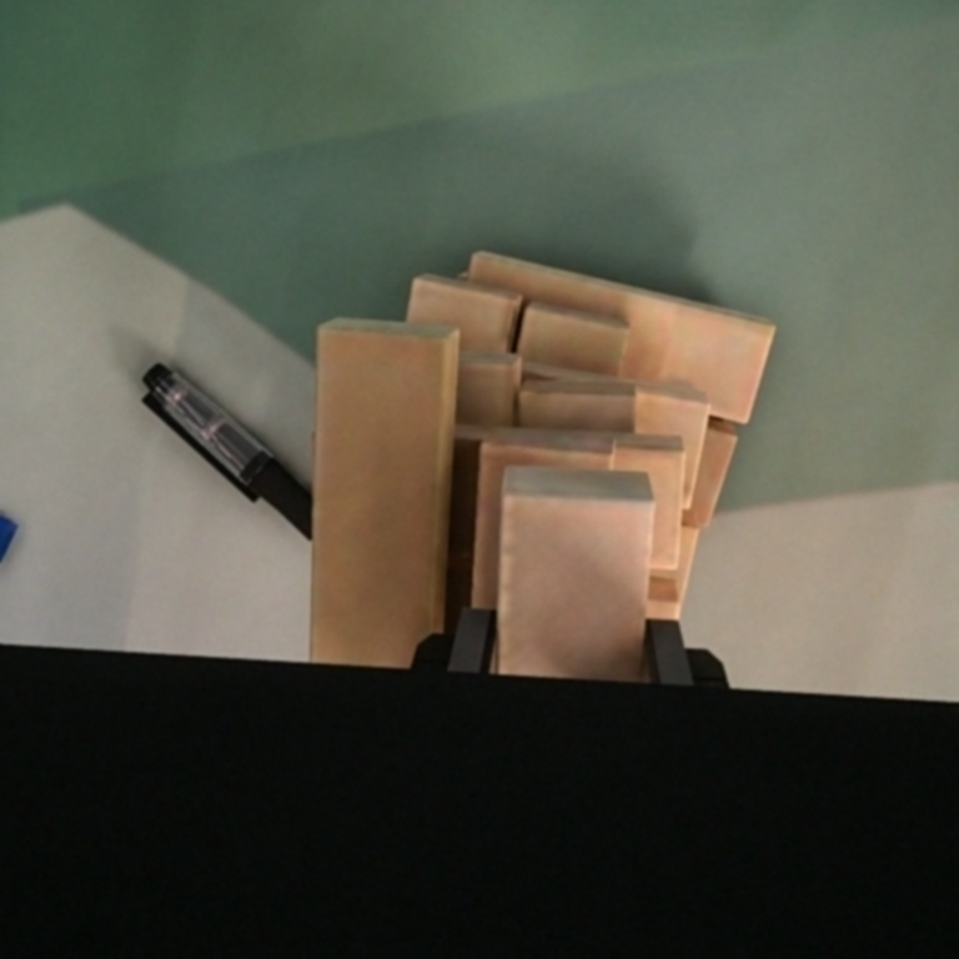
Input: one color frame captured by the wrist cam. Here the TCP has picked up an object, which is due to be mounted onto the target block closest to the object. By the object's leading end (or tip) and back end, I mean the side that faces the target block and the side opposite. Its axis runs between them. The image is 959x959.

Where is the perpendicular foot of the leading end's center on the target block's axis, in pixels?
x=528, y=658

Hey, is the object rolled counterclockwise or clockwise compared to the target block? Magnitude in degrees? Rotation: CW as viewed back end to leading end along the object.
counterclockwise, 1°

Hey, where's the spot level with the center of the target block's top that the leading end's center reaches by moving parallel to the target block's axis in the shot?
x=569, y=639

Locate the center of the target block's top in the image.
x=533, y=637

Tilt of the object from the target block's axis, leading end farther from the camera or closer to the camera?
closer

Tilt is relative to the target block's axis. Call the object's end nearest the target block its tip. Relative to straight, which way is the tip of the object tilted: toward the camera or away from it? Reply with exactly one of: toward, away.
toward

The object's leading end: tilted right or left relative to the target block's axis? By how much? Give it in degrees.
left, 5°

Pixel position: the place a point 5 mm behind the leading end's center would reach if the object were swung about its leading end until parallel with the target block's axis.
x=564, y=672

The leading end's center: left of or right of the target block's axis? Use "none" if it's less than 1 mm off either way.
right

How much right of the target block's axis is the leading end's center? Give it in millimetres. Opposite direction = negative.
7

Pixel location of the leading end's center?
x=566, y=661

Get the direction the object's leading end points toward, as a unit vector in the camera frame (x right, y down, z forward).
[0.07, -0.33, 0.94]
